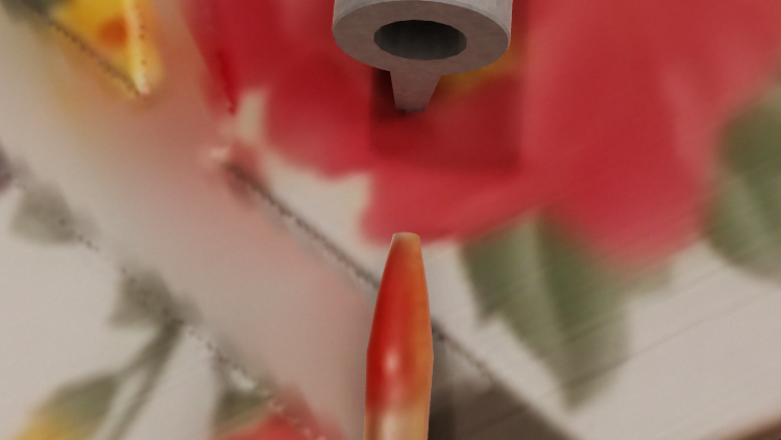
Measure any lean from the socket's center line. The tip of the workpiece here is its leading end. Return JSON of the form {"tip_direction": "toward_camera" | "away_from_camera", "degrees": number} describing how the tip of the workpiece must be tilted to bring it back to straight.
{"tip_direction": "toward_camera", "degrees": 2}
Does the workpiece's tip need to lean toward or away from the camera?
It needs to lean toward the camera.
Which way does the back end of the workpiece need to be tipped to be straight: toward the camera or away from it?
The back end needs to be tipped away from the camera.
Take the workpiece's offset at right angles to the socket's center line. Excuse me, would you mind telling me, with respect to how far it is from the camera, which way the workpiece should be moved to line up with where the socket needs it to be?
Nearer the camera
